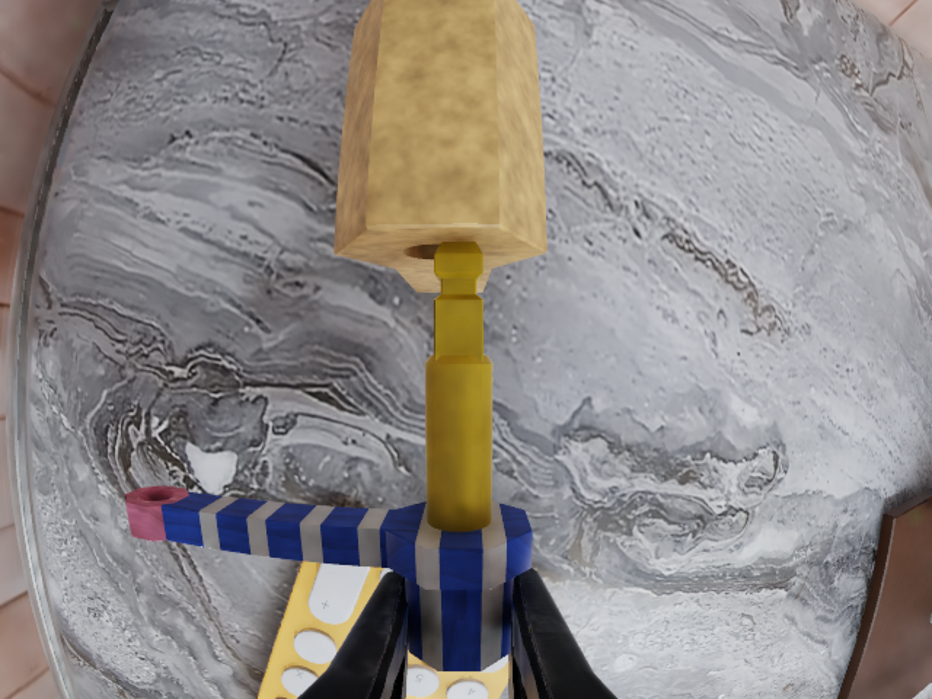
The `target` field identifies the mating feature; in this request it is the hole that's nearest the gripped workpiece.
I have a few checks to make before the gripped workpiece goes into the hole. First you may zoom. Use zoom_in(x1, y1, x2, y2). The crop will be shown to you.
zoom_in(330, 140, 680, 490)
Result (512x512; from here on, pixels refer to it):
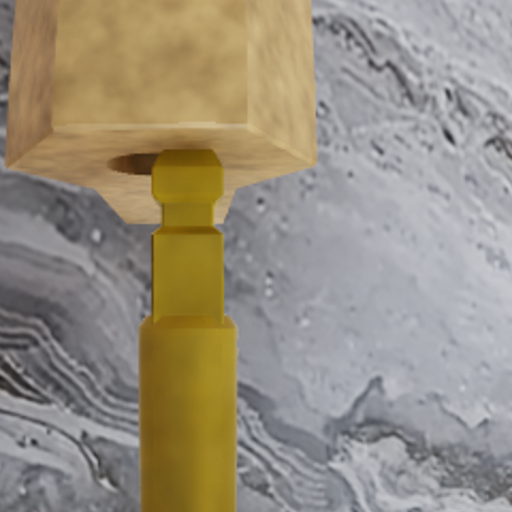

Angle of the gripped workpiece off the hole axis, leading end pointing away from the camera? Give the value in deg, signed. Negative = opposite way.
-1

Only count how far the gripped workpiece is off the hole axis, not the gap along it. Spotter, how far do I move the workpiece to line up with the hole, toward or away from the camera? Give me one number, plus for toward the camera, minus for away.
-10 mm

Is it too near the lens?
Yes

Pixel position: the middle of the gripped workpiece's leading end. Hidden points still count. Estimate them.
(188, 153)

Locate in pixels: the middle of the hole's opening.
(158, 165)

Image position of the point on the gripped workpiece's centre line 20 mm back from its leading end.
(187, 317)

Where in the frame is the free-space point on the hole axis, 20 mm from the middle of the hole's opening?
(158, 310)

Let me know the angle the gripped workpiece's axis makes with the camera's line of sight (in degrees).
77

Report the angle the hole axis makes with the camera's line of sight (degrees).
77

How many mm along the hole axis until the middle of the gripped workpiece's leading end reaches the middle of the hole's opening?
1 mm

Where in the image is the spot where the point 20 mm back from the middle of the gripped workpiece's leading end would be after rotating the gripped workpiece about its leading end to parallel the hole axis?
(187, 317)

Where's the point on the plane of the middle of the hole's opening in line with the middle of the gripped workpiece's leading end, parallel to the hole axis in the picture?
(188, 147)
